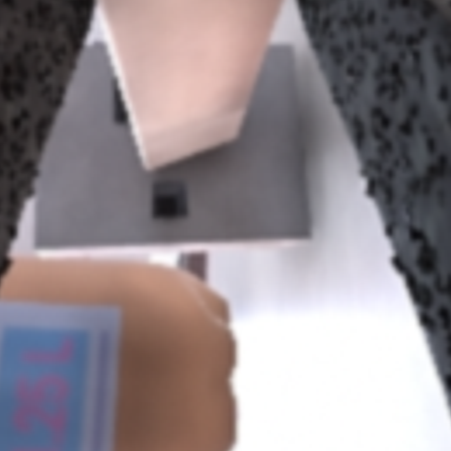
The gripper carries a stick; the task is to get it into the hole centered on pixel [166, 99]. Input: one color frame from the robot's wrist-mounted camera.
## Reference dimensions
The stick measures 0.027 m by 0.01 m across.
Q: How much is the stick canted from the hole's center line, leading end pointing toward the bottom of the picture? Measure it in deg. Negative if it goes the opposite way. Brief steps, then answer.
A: Leading end at (186, 137)
50 mm back along its center line: (187, 95)
If it were straight, that would be at (209, 93)
The difference has a component of 2.4 px toward the bottom of the picture
At about 4.45 px/mm, that's 2.4 / 4.45 = 0.5 mm
Its tail end leans asin(0.5 / 50) = 1° that way, so its leading end points toward the top of the picture
Answer: -1

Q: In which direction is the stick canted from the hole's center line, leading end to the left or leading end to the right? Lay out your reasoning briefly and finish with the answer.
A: Leading end at (186, 137)
50 mm back along its center line: (187, 95)
If it were straight, that would be at (209, 93)
The difference has a component of 22.2 px to the left
At about 4.49 px/mm, that's 22.2 / 4.49 = 4.9 mm
Its tail end leans asin(4.9 / 50) = 6° that way, so its leading end points to the right
Answer: Right

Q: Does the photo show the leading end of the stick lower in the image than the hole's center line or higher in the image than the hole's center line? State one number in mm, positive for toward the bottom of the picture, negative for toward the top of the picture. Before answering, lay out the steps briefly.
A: Leading end at (186, 137), hole at (166, 99)
Gap along the axis ≈ 2.3 mm
Pushed straight in, it lands at (185, 138)
Its miss has a component of 39.0 px toward the bottom of the picture
Scale that way ≈ 3.51 px/mm
Offset = 39.0 / 3.51 = 11.1 mm
Answer: 11.1

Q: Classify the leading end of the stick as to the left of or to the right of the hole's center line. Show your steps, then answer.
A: Leading end at (186, 137), hole at (166, 99)
Gap along the axis ≈ 2.3 mm
Pushed straight in, it lands at (185, 138)
Its miss has a component of 19.1 px to the right
Scale that way ≈ 3.51 px/mm
Offset = 19.1 / 3.51 = 5.4 mm
Answer: Right

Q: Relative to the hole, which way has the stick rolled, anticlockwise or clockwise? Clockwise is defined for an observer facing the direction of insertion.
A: Anticlockwise

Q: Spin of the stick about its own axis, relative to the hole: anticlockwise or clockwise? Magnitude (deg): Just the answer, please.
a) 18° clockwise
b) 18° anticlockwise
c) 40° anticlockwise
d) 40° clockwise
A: b

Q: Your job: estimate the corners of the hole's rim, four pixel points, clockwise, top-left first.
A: (113, 77), (218, 75), (220, 121), (113, 123)

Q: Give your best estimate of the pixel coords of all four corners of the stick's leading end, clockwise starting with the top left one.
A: (134, 136), (225, 104), (237, 137), (146, 171)

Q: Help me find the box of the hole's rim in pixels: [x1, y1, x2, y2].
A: [113, 75, 220, 123]

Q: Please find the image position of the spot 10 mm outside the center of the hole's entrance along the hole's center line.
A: (169, 90)

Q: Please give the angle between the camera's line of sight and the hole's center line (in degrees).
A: 14°
